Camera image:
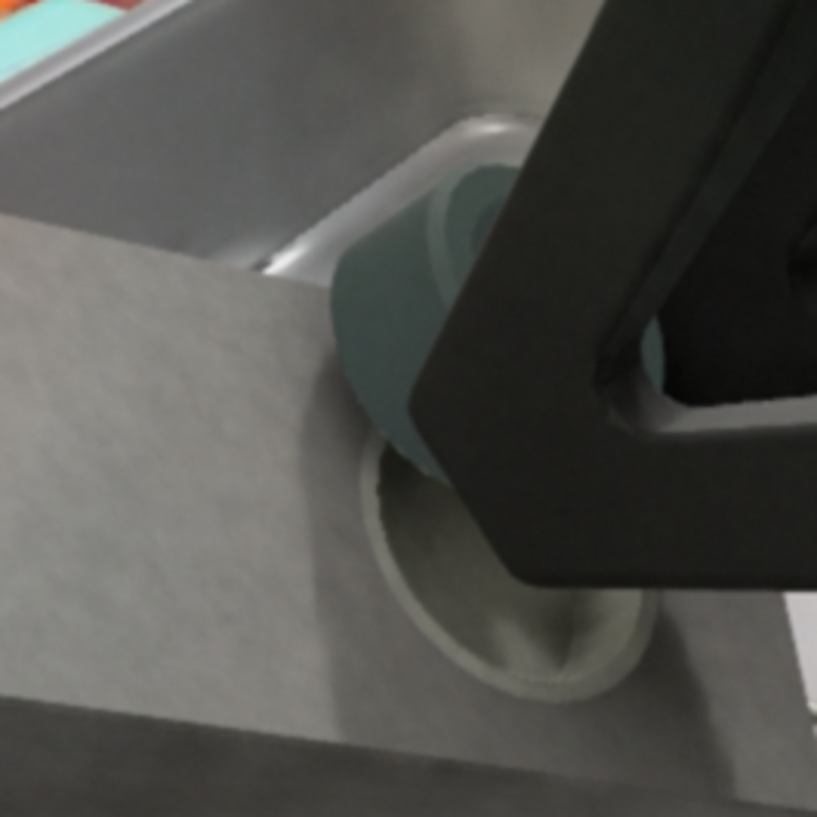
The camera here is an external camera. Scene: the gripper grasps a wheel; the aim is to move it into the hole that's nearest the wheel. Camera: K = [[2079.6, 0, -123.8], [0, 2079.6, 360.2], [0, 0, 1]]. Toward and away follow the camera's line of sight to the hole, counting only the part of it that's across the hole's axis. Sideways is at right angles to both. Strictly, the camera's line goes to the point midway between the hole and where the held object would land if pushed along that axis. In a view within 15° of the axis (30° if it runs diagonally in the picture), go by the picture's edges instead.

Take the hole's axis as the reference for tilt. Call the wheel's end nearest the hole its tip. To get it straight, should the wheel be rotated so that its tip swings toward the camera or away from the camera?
Away from the camera
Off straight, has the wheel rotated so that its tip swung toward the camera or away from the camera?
Toward the camera
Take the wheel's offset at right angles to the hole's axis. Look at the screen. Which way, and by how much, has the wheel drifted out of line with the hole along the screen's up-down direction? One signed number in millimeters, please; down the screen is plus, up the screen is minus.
-12 mm
